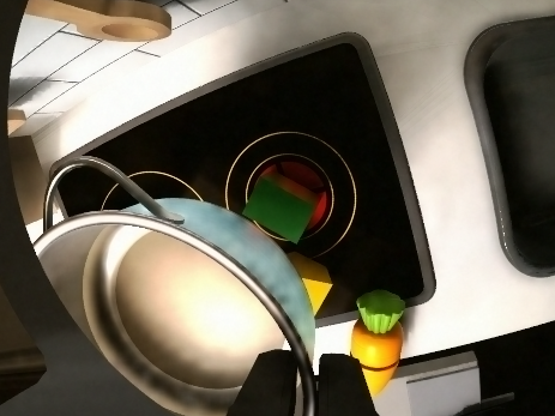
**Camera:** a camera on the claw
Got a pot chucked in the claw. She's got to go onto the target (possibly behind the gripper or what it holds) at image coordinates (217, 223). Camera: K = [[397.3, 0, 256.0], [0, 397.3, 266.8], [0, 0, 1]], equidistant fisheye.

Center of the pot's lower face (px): (195, 314)
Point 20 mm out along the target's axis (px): (207, 231)

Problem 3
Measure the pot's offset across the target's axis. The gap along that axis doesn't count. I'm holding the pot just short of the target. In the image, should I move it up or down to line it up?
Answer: up
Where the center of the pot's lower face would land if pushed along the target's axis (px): (258, 240)
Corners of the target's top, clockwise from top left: (51, 172), (352, 39), (426, 294), (130, 354)
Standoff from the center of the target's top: 117.3 mm
